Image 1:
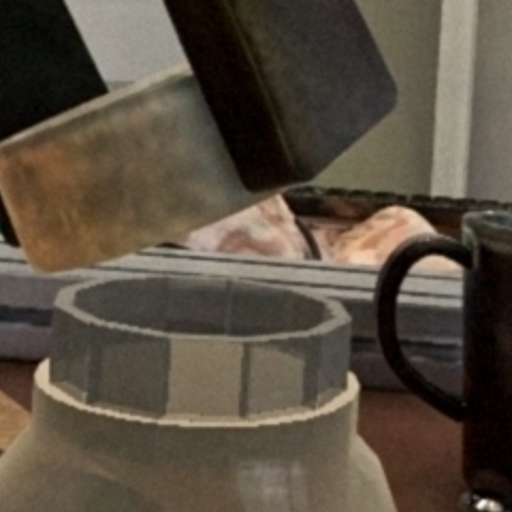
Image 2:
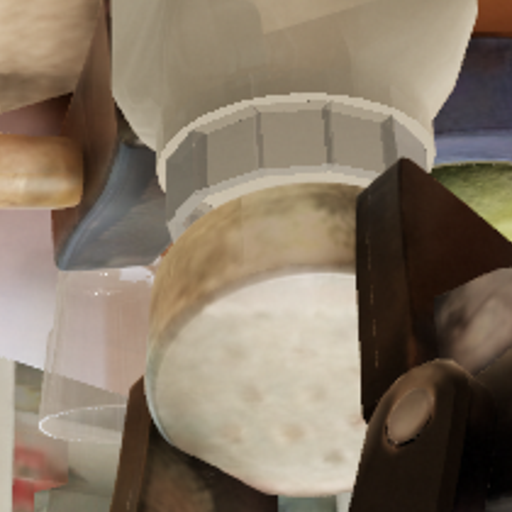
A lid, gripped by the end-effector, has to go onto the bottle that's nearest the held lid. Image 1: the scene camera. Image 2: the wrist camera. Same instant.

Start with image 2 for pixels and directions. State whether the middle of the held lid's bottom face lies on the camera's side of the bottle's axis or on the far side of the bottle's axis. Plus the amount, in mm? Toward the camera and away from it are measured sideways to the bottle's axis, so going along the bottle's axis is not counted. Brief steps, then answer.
Image 2: leading end at [309, 303], bottle at [300, 227]
Image 1: leading end at [195, 204], bottle at [201, 302]
Let g be the gap along the axis, d the offset away from image 2's camera, and s the offset to the right in image 2
s ≈ 0.3 mm
In image 2 it looks 9.8 mm out along the axis: 0.91 g + 0.42 d = 9.8
In image 1 it looks -1.6 mm across the axis (right is positive): 1.0 d - 0.05 s = -1.6
Solving: g = 11.5 mm, d = -1.6 mm
Answer: Camera's side, 1.6 mm
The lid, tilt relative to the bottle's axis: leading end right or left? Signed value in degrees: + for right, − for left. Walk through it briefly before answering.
Leading end at [309, 303]
10 mm back along its center line: [313, 360]
If it were straight, that would be at [314, 377]
The difference has a component of 0.0 px left
At about 8.07 px/mm, that's 0.0 / 8.07 = 0.0 mm
Its rear end leans asin(0.0 / 10) = 0° that way
Answer: 0
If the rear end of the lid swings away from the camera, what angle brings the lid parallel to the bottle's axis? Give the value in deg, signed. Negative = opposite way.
25
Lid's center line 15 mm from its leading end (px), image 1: [148, 87]
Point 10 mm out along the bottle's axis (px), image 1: [207, 218]
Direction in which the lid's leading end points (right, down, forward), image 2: [-0.06, -0.71, 0.70]
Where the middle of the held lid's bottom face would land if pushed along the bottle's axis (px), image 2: [302, 222]
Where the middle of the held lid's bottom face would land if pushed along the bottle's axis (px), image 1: [188, 301]
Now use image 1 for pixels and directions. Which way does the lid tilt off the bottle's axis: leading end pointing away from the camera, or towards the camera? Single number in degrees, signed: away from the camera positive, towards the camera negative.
1
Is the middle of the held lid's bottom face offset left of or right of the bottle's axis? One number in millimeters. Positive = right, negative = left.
-1.5
